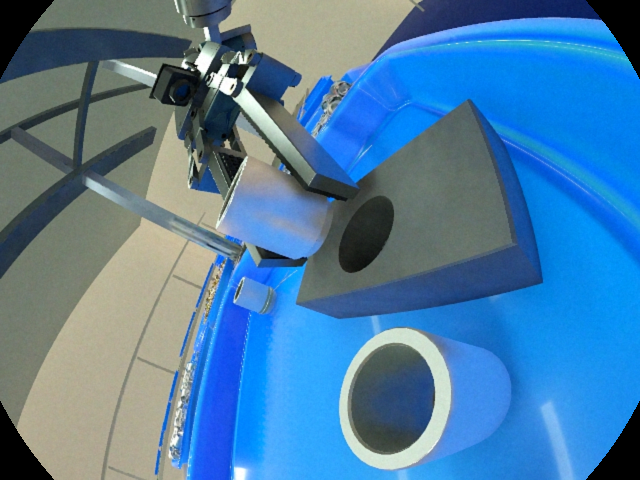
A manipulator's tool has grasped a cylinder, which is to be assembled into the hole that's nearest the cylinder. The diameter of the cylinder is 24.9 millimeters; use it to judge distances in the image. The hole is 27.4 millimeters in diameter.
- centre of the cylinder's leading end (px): [315, 228]
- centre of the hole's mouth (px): [363, 232]
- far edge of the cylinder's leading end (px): [305, 222]
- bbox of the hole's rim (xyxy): [338, 195, 393, 272]
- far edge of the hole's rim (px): [346, 225]
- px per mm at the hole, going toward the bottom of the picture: 3.1
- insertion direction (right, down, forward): [0.84, 0.41, 0.36]
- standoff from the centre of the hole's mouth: 11.7 mm
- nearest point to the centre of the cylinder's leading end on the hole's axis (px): [334, 216]
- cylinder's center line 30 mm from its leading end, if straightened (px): [235, 188]
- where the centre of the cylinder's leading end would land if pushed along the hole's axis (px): [342, 242]
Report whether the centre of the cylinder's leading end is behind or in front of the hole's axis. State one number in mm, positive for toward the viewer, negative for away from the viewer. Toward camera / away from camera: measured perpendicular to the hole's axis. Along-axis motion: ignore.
-10.6
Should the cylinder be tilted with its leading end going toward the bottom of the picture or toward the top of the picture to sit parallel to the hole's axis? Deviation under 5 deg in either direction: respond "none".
none
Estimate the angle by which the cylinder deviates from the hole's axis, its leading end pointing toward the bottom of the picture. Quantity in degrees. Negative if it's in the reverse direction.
-3
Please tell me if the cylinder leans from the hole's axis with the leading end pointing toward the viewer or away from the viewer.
away
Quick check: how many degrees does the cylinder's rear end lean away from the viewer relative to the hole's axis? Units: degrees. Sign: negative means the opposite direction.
-6
